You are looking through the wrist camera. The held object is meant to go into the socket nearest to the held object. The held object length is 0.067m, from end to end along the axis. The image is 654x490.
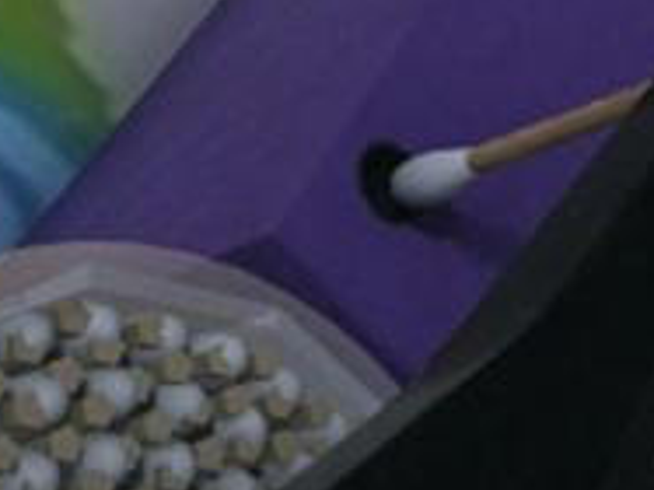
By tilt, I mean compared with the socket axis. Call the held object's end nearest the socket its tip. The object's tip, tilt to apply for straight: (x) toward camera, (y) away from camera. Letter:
x
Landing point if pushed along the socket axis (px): (393,192)
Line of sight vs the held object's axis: 41.3°
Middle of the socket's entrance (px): (392,183)
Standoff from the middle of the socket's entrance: 0.5 mm
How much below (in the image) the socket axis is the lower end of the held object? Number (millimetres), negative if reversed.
0.7
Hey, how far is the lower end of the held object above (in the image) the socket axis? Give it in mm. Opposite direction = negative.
-0.7
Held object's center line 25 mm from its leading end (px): (615,110)
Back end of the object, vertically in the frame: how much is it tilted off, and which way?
1.9°, down
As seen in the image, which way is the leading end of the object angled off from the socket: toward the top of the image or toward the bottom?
top
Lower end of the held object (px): (397,190)
